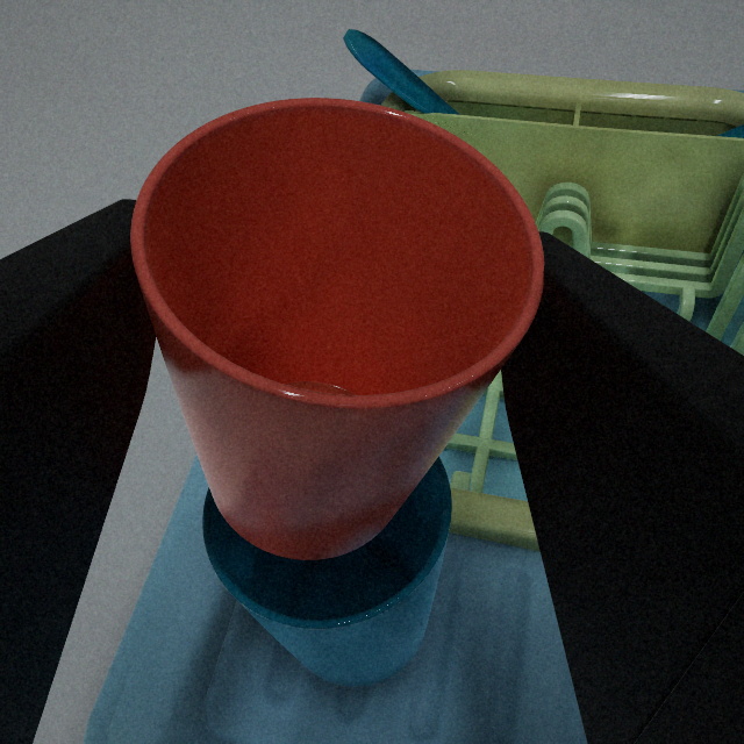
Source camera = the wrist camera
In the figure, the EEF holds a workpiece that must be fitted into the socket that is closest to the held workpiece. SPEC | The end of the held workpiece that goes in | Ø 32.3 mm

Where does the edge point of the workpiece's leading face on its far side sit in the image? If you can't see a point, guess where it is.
(286, 385)

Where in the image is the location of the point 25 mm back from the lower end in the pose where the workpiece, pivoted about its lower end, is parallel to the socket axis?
(279, 371)

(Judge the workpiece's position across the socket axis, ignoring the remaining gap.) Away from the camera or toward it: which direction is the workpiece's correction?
Toward the camera.

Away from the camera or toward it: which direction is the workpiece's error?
Away from the camera.

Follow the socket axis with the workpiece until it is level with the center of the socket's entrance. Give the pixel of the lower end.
(315, 489)

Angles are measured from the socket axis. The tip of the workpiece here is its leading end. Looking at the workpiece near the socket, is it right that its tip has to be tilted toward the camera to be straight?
Yes

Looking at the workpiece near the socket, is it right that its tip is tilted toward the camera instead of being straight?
No

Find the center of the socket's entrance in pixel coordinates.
(326, 502)

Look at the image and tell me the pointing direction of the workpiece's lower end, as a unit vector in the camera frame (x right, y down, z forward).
[-0.14, 0.55, 0.82]

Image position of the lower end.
(308, 466)

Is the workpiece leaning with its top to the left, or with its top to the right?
Top to the right

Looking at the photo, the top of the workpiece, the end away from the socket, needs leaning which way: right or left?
left

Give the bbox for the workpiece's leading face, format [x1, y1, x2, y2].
[208, 384, 405, 562]
